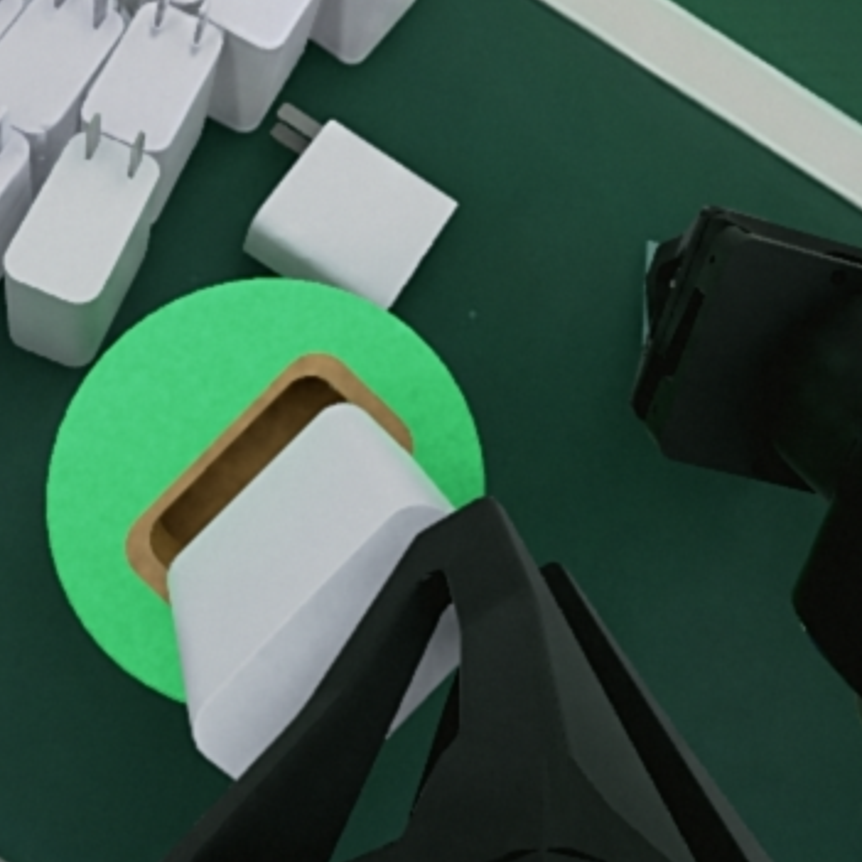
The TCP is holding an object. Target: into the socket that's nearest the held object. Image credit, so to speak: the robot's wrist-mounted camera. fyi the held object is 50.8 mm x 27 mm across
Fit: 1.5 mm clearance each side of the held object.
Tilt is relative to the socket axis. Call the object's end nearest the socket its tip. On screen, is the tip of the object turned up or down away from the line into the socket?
up
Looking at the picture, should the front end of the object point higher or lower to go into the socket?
lower
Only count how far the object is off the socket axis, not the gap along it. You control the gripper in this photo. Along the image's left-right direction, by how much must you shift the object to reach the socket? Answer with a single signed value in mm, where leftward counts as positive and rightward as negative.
+3.4 mm
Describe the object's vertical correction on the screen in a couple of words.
Move it up
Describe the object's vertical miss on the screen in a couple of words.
Too far down
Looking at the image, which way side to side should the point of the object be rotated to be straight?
Right
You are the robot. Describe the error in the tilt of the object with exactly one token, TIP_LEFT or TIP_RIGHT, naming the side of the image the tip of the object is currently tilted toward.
TIP_LEFT
